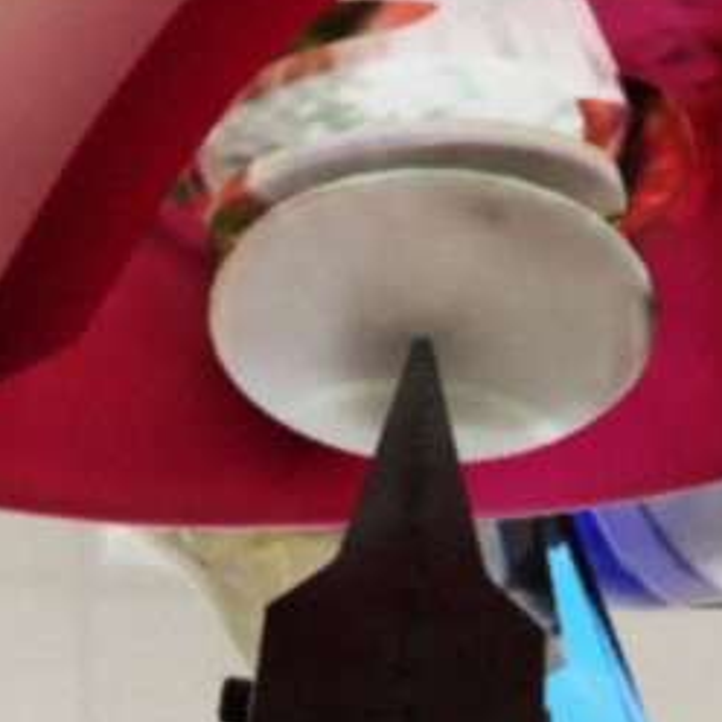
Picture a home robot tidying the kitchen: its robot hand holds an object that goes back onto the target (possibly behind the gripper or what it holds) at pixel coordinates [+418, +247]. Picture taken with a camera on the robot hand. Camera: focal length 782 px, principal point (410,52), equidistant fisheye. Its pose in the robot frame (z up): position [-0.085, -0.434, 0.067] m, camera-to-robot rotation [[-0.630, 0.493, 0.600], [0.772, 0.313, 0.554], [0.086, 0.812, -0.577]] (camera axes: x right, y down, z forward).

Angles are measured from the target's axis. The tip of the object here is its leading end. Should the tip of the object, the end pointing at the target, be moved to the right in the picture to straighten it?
No

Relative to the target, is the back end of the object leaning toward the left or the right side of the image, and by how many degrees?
Toward the left side, 6 degrees

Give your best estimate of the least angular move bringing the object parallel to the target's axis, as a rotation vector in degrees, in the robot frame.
[-21, 15, 0]

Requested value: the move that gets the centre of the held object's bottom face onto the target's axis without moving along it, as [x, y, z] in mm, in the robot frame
[0.9, 0.0, 0.0]

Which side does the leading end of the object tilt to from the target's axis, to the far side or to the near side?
far side
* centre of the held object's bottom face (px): (432,338)
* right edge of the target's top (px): (624,222)
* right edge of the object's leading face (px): (652,325)
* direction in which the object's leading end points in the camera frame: [0.04, -0.50, 0.87]
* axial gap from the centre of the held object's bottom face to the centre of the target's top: 12.2 mm
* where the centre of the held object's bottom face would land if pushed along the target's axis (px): (422,245)
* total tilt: 26°
